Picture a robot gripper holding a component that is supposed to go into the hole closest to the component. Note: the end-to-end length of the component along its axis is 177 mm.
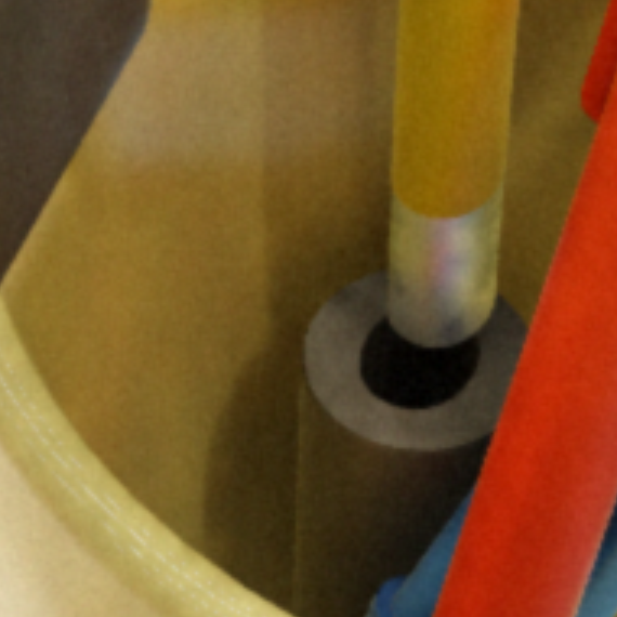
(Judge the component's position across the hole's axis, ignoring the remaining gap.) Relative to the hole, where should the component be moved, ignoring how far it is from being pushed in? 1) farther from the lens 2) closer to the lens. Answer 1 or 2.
2

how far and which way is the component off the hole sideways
1.1 mm right

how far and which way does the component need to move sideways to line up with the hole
1.1 mm left

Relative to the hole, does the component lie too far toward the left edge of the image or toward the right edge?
It lies too far toward the right edge.
